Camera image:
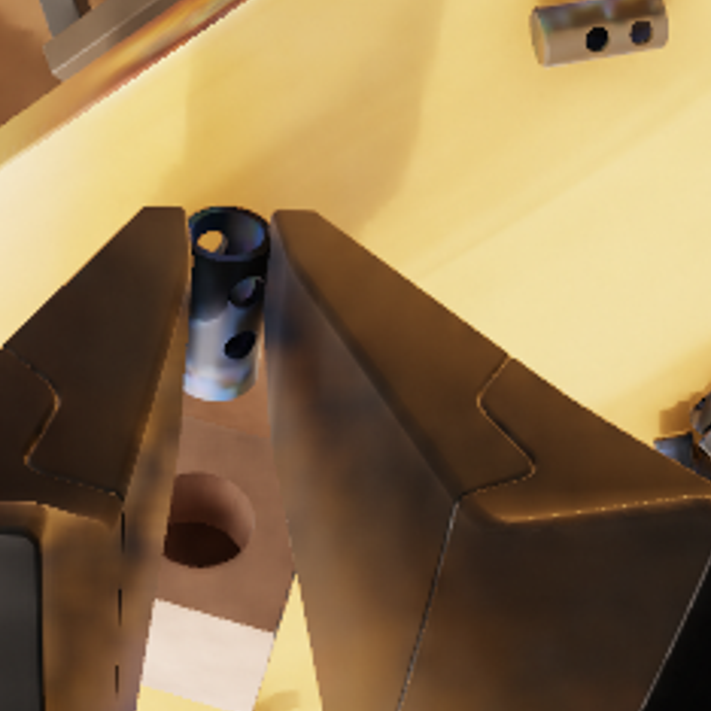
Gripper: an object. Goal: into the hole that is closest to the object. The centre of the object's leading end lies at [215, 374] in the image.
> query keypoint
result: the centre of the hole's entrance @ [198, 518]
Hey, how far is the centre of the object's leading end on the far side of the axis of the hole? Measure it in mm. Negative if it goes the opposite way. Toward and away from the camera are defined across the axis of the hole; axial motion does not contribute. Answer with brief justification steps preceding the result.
Leading end at [215, 374], hole at [198, 518]
Gap along the axis ≈ 13.9 mm
Pushed straight in, it lands at [206, 449]
Its miss has a component of 69.4 px further from the camera
Scale that way ≈ 7.8 px/mm
Offset = 69.4 / 7.8 = 8.9 mm
=> 8.9

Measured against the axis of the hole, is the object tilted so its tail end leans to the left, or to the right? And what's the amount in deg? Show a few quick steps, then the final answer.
Leading end at [215, 374]
10 mm back along its center line: [222, 299]
If it were straight, that would be at [222, 310]
The difference has a component of 1.7 px to the left
At about 10.53 px/mm, that's 1.7 / 10.53 = 0.2 mm
Its tail end leans asin(0.2 / 10) = 1° that way, so its leading end points to the right
=> Left, 1°

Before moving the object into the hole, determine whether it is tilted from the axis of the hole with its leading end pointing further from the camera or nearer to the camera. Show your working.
Leading end at [215, 374]
10 mm back along its center line: [222, 299]
If it were straight, that would be at [222, 310]
The difference has a component of 11.8 px further from the camera
At about 7.97 px/mm, that's 11.8 / 7.97 = 1.5 mm
Its tail end leans asin(1.5 / 10) = 9° that way, so its leading end points nearer to the camera
=> Nearer

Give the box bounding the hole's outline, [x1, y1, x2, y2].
[142, 472, 254, 567]

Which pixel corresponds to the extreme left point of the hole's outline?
[142, 512]

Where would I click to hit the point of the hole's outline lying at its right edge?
[254, 525]

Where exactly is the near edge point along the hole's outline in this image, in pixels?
[192, 567]

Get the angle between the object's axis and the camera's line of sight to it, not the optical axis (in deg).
46°

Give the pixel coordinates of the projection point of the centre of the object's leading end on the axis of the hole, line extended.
[207, 446]
